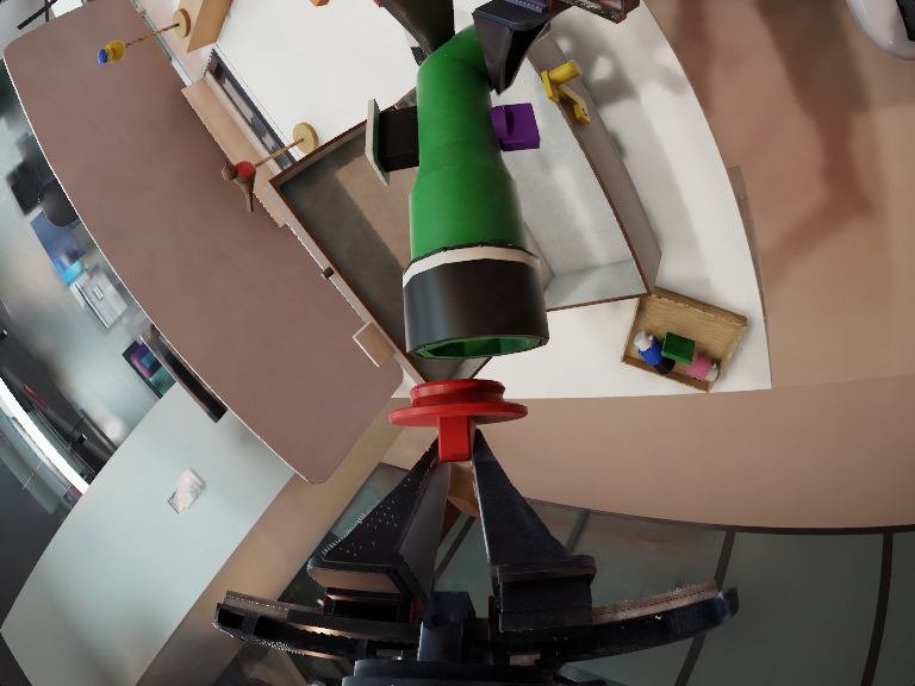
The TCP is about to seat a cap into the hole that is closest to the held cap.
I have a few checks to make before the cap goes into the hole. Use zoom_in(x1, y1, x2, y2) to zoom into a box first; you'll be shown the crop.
zoom_in(290, 240, 580, 530)
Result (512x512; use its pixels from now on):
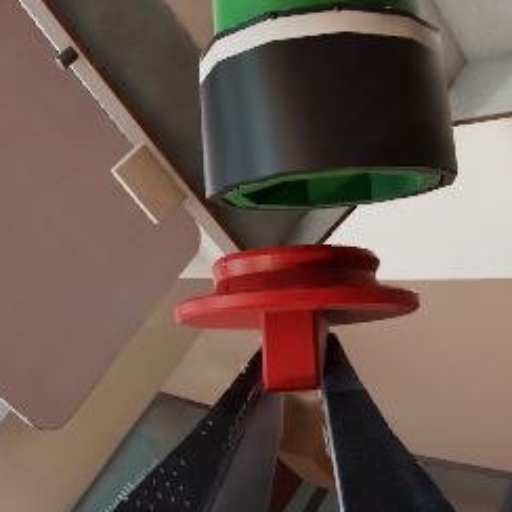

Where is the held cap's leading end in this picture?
(295, 261)

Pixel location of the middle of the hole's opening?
(333, 191)

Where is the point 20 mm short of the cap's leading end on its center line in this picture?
(299, 344)

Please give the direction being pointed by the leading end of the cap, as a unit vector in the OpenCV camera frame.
[-0.05, -0.96, 0.29]

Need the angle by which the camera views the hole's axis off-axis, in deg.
81.1

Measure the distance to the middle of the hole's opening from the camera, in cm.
16.9 cm

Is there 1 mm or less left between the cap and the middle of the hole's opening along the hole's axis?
no

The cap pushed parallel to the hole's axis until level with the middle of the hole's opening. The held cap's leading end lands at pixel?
(289, 195)

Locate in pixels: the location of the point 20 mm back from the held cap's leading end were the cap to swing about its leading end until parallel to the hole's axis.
(301, 343)

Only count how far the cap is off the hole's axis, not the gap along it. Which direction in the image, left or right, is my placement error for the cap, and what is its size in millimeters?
Left, 11 mm

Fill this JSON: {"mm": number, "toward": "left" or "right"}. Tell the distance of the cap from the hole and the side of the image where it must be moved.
{"mm": 11, "toward": "right"}

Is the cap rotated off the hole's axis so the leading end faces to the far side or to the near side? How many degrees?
6.7 degrees to the far side

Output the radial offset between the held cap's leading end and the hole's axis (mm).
11
